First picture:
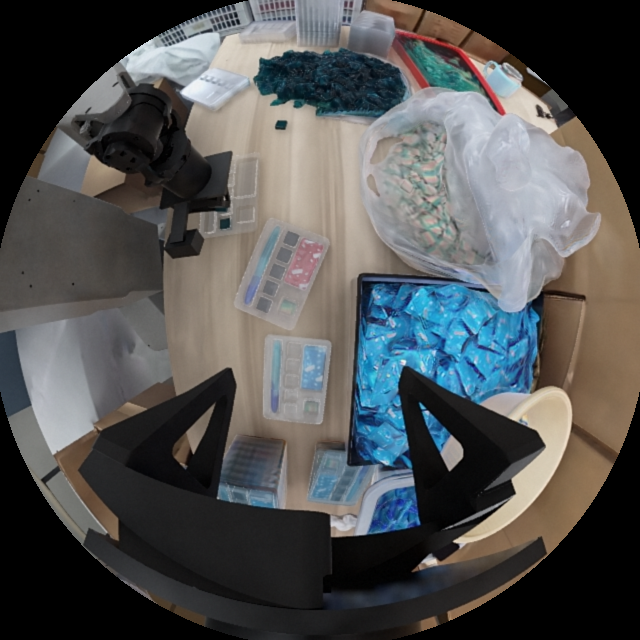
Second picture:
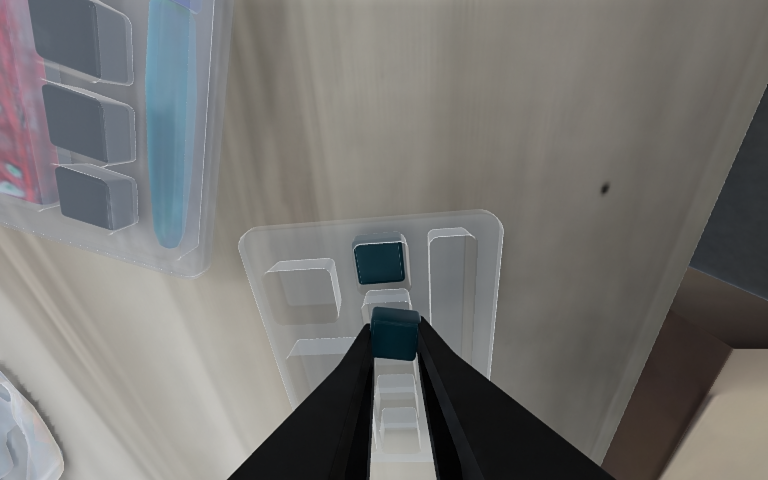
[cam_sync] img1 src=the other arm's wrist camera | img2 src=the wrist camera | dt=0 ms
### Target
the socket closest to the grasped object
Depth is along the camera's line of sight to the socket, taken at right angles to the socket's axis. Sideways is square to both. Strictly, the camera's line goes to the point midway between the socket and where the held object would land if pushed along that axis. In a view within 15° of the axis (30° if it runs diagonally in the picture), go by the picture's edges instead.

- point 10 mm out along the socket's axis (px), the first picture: (222, 205)
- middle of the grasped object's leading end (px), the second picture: (393, 325)
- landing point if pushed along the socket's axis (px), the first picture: (223, 207)
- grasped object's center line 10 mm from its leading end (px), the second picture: (394, 342)
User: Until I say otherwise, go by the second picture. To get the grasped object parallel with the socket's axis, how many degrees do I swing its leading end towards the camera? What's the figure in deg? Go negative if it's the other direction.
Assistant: 2.4
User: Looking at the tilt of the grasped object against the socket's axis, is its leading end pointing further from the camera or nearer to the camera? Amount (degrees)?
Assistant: further, 2.4 degrees
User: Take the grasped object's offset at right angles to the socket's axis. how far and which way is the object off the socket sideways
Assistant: 2.5 mm right
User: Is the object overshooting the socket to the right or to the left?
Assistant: right
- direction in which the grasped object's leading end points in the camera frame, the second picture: [0.03, -0.34, 0.94]
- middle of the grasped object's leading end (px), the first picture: (223, 207)
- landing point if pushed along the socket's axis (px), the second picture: (393, 324)
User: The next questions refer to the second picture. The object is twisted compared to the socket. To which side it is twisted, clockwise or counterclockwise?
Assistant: Clockwise
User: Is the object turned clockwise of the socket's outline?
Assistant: Yes.
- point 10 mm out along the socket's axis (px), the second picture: (387, 341)
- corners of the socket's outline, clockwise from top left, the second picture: (360, 304), (412, 301), (414, 343), (366, 345)
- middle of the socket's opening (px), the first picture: (224, 207)
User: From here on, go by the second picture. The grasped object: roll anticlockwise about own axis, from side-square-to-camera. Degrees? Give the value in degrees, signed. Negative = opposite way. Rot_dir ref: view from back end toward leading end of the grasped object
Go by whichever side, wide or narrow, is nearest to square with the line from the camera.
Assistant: -6.7
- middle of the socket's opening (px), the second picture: (388, 324)
